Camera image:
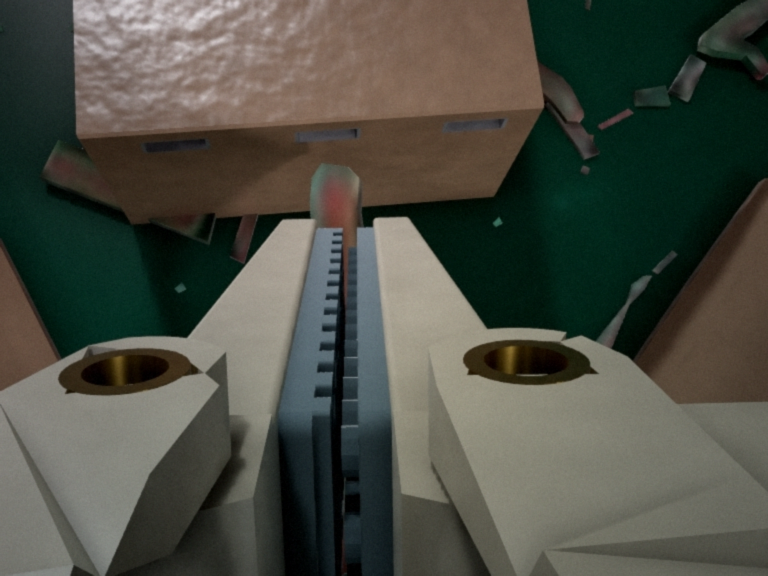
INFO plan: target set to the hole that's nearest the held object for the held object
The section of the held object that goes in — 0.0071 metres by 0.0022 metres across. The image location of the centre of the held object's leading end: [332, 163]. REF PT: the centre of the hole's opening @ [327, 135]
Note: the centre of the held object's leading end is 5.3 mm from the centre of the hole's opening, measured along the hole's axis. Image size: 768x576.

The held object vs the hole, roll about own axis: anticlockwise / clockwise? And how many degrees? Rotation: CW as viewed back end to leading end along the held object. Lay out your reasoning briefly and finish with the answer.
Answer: Across its leading end, its midline runs from [314, 166] to [351, 160]
Matched to the hole, that would run from [314, 164] to [351, 162]
So it's rolled about 17° anticlockwise
=> 17° anticlockwise
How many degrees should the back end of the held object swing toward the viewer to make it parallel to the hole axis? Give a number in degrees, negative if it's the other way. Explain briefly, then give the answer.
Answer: Leading end at [332, 163]
10 mm back along its center line: [338, 236]
If it were straight, that would be at [340, 236]
The difference has a component of 0.3 px away from the viewer
At about 2.39 px/mm, that's 0.3 / 2.39 = 0.1 mm
Its back end leans asin(0.1 / 10) = 1° that way, so its leading end points toward the viewer
=> 1
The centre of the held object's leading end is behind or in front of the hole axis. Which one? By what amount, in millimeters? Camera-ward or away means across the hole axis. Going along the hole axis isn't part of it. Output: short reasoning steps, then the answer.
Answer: Leading end at [332, 163], hole at [327, 135]
Gap along the axis ≈ 5.3 mm
Pushed straight in, it lands at [329, 126]
Its miss has a component of 8.5 px toward the viewer
Scale that way ≈ 3.16 px/mm
Offset = 8.5 / 3.16 = 2.7 mm
=> 2.7 mm in front
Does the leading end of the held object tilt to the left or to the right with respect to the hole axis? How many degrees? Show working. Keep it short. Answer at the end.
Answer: Leading end at [332, 163]
10 mm back along its center line: [338, 236]
If it were straight, that would be at [340, 236]
The difference has a component of 1.6 px to the left
At about 7.79 px/mm, that's 1.6 / 7.79 = 0.2 mm
Its back end leans asin(0.2 / 10) = 1° that way, so its leading end points to the right
=> 1° right
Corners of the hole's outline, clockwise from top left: [298, 132], [357, 128], [356, 138], [298, 142]
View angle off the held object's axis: 68°
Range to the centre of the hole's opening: 12.0 cm
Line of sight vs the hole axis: 66°
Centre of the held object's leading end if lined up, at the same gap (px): [331, 171]
